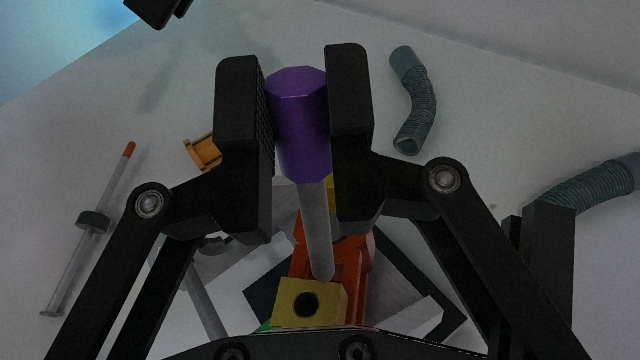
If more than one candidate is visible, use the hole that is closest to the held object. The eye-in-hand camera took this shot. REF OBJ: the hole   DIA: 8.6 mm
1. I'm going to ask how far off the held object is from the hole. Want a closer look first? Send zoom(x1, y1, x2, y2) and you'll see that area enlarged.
zoom(270, 220, 400, 350)
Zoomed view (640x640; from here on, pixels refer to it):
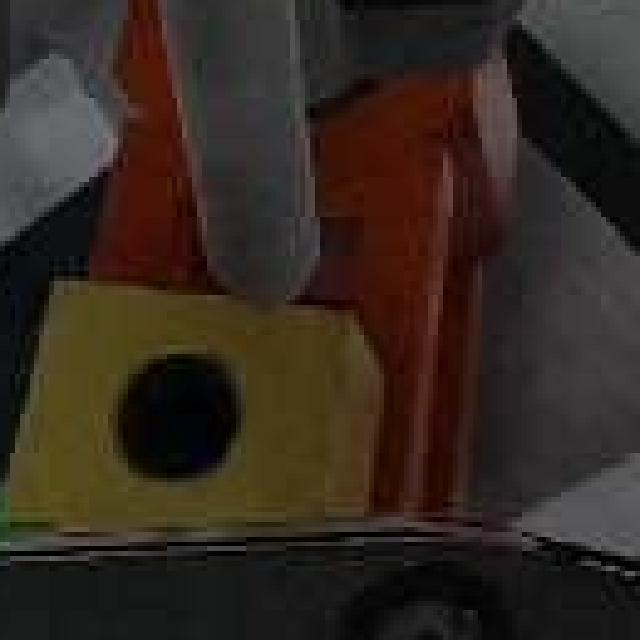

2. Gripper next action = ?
Swing the held object's tail end 7° to the left and 11° toward the bottom of the picture, pivoting on its lower end. Move the held object 0.008 m to the left and 0.007 m toward the bottom of the picture. Then push it straight in.

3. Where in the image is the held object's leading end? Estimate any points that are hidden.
(267, 280)

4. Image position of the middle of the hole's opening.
(177, 414)

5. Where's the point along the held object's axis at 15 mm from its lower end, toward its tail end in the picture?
(249, 158)

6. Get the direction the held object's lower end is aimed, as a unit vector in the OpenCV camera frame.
[0.09, 0.72, 0.68]

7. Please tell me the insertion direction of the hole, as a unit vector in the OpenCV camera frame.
[0.21, 0.57, 0.79]

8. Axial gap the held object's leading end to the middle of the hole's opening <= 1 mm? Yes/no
no

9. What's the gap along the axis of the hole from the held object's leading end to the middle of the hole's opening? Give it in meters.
0.007 m

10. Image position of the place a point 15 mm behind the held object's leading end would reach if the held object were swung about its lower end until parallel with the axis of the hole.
(222, 199)

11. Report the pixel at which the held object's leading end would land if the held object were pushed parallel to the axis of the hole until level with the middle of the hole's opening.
(285, 311)
